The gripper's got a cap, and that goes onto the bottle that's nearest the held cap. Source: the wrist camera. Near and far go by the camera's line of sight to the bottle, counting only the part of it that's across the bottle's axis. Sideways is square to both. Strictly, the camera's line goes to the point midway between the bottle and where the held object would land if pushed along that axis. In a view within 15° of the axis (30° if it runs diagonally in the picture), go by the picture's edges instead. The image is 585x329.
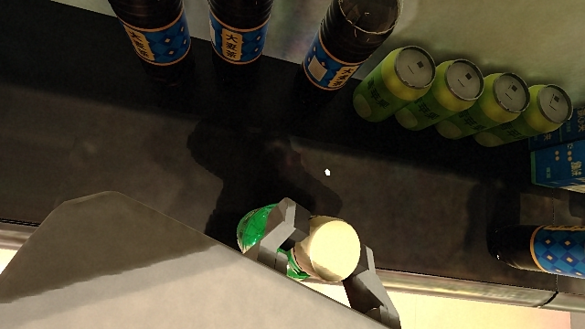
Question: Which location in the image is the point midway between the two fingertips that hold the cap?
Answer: (321, 227)

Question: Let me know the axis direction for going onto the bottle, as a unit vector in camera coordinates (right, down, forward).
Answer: [-0.22, 0.18, 0.96]

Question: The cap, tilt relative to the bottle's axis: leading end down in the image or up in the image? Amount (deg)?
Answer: 0°

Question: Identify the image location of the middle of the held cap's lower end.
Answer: (316, 244)

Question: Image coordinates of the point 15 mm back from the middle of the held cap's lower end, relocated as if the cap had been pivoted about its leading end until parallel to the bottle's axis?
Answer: (326, 247)

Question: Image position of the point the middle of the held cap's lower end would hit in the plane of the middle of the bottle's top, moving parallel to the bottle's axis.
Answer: (313, 243)

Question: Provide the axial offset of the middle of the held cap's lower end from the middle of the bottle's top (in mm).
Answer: 6.1 mm

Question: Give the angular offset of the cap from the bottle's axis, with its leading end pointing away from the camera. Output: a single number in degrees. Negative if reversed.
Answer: -13

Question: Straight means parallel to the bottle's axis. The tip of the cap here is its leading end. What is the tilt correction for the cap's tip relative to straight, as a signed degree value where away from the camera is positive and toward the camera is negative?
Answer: +13°

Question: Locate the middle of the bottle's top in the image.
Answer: (309, 253)

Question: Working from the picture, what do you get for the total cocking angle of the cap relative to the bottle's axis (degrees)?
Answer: 13°
